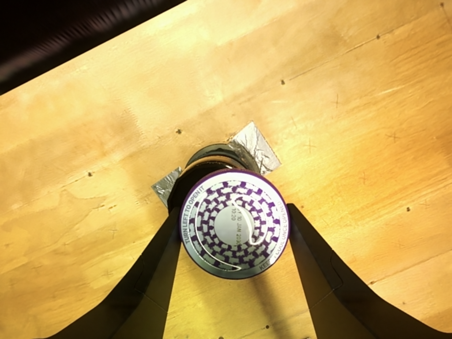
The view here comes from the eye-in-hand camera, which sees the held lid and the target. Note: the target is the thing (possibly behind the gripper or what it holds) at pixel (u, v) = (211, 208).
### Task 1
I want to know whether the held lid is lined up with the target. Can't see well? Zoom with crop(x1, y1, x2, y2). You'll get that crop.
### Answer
crop(90, 99, 330, 339)
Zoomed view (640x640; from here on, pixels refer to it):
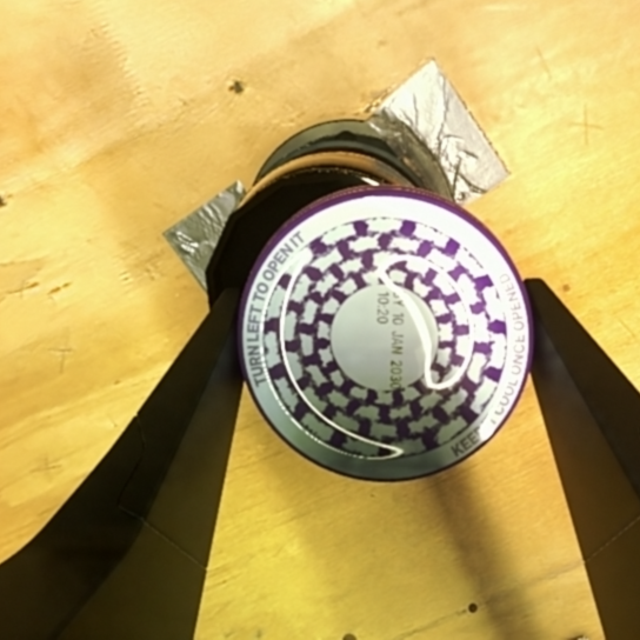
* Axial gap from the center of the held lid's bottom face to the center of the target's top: 8.4 mm

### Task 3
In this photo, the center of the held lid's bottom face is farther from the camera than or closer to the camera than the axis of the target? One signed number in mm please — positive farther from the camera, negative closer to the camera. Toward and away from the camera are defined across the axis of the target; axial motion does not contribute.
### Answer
+4.6

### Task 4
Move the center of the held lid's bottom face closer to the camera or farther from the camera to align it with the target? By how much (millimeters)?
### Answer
4.6 mm closer
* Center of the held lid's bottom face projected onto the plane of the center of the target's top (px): (383, 316)
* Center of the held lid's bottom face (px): (383, 328)
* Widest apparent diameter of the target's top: 241 px
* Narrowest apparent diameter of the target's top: 232 px
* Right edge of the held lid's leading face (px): (527, 347)

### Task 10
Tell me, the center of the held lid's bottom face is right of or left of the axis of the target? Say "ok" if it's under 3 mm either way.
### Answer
Right

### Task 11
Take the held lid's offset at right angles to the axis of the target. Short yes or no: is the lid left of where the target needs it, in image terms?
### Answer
No
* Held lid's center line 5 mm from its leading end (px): (384, 335)
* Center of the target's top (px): (323, 291)
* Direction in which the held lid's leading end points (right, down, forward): [0.03, -0.03, 1.00]
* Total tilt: 1 degree
